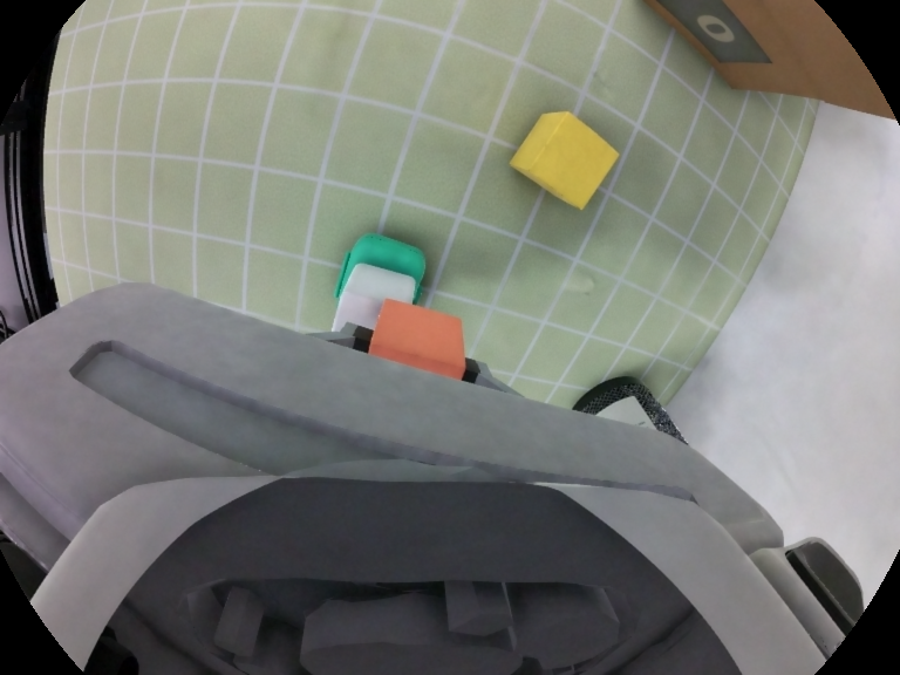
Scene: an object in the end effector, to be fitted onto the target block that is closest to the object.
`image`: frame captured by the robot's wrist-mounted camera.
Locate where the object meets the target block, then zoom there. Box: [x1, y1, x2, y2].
[250, 180, 590, 520]
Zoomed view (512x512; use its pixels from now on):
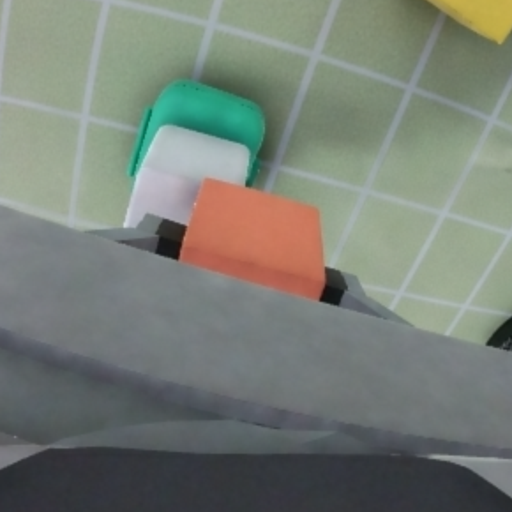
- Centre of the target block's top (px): [178, 224]
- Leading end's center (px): [248, 240]
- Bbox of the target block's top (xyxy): [117, 164, 245, 277]
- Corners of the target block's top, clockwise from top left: [136, 164], [245, 193], [216, 277], [117, 252]
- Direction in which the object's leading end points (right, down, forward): [0.01, -0.55, 0.84]
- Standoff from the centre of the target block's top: 4 mm
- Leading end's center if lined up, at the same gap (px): [176, 231]
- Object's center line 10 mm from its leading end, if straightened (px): [248, 260]
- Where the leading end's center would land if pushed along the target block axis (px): [248, 232]

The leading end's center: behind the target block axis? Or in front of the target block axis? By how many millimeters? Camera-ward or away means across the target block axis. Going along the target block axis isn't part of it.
0 mm

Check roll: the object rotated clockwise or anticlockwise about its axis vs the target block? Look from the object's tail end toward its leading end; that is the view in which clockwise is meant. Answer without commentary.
Anticlockwise

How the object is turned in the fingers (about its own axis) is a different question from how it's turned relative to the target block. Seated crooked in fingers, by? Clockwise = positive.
-4°

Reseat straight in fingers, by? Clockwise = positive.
+4°

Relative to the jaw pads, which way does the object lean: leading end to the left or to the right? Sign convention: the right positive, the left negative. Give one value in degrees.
+1

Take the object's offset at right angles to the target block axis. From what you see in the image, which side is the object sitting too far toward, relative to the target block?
The right

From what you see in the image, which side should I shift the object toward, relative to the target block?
The left

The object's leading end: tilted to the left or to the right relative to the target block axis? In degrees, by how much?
6 degrees right
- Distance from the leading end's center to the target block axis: 22 mm
